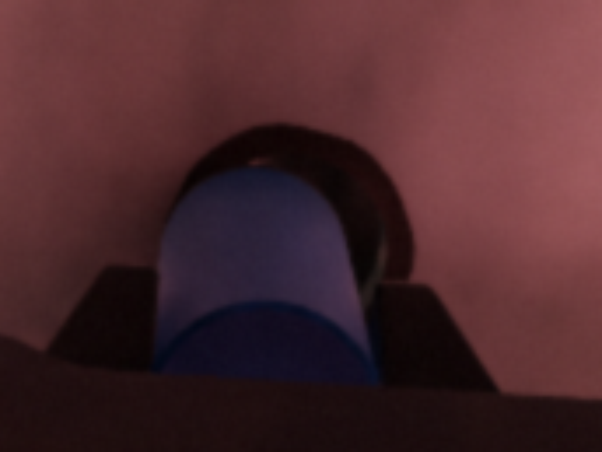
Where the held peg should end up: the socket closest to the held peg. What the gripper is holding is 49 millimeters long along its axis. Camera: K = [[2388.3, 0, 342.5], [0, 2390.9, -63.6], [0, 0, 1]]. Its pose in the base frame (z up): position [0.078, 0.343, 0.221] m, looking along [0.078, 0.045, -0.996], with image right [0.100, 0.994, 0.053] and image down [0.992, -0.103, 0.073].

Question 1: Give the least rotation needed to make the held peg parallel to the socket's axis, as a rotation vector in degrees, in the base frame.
[0, -1, 0]
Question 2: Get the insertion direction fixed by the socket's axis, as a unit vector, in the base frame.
[0.00, 0.00, -1.00]
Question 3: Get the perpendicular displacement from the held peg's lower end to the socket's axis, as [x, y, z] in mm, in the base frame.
[0.3, 3.1, 0.0]
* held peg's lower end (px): x=253, y=254
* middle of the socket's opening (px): x=289, y=251
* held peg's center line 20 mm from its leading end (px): x=256, y=310
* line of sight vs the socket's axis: 12°
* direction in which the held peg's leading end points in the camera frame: [-0.05, -0.09, 1.00]
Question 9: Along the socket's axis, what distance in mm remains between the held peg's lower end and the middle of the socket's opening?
Hard to tell from nearly end-on: roughly 0 to 8 mm. A look from the side would settle it.
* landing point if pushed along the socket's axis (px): x=253, y=251
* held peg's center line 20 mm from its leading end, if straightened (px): x=257, y=307
